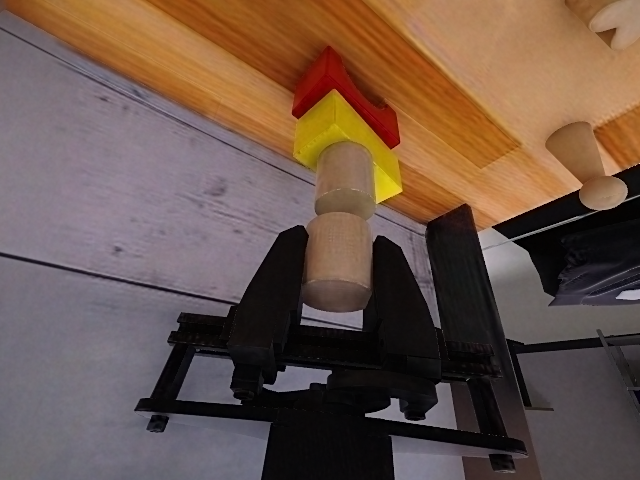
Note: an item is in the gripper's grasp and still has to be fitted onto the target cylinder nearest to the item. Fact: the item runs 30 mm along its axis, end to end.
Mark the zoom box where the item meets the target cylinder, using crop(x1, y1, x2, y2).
crop(240, 140, 420, 320)
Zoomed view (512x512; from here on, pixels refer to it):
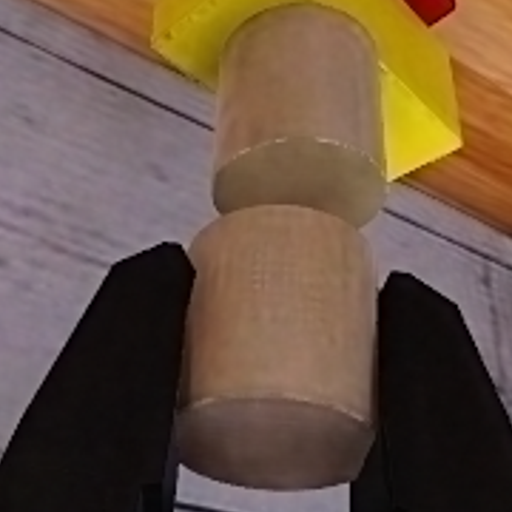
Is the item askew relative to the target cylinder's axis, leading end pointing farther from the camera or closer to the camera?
Farther
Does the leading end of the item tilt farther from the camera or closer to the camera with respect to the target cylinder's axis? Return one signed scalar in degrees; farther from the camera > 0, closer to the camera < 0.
6
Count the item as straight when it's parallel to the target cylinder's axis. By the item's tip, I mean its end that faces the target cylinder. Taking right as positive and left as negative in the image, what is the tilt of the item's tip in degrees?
2°
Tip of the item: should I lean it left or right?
Left.
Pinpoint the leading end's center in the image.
[280, 266]
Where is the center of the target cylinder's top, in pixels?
[298, 197]
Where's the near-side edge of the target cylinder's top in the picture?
[299, 138]
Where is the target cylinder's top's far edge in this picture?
[297, 246]
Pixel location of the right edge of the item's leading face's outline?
[377, 269]
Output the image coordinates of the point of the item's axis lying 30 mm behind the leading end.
[271, 449]
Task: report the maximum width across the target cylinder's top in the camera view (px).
177 px
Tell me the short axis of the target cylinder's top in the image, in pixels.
107 px
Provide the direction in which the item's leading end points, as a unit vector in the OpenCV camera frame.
[0.08, -0.80, 0.59]
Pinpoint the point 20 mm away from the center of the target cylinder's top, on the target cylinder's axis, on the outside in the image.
[299, 306]
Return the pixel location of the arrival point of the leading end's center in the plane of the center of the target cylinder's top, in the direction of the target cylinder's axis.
[281, 197]
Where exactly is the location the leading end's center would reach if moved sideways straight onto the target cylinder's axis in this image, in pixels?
[298, 267]
